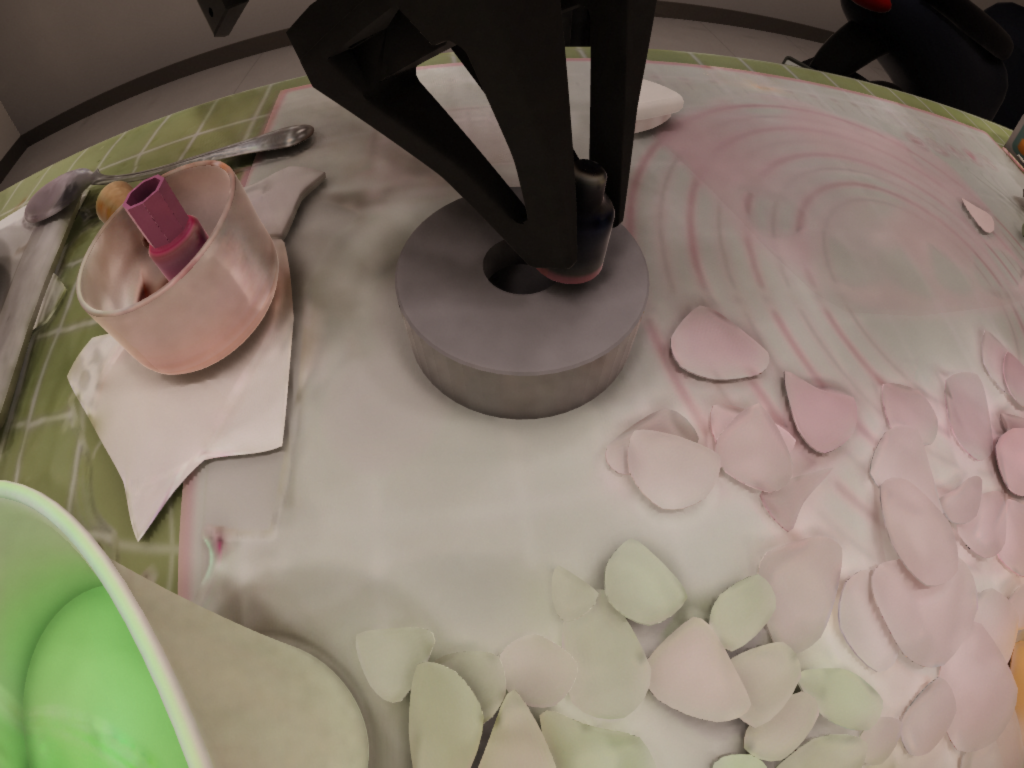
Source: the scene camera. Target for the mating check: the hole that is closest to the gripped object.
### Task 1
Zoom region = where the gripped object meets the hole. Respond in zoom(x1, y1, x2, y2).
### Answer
zoom(400, 70, 680, 350)
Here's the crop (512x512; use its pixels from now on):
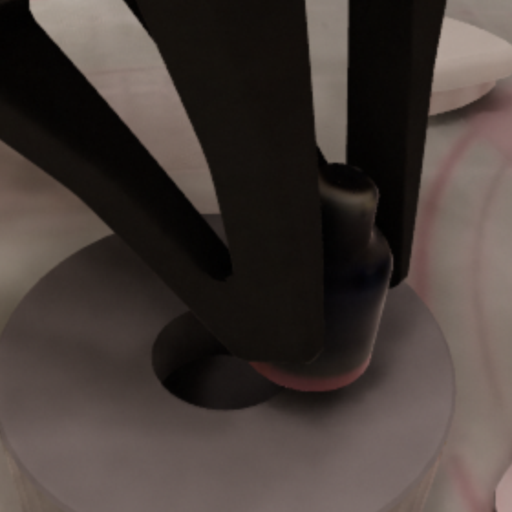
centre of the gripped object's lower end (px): (304, 341)
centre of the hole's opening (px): (224, 354)
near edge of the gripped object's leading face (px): (302, 393)
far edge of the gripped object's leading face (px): (305, 295)
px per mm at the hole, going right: 6.4
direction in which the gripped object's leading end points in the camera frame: [-0.09, 0.47, 0.88]
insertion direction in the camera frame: [0.00, 0.50, 0.87]
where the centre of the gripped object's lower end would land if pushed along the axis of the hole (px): (301, 359)

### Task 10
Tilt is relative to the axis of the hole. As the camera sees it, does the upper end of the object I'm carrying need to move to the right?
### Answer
No

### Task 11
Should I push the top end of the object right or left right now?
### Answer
Left

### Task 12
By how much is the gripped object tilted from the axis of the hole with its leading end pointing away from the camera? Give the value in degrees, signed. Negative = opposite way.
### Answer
1
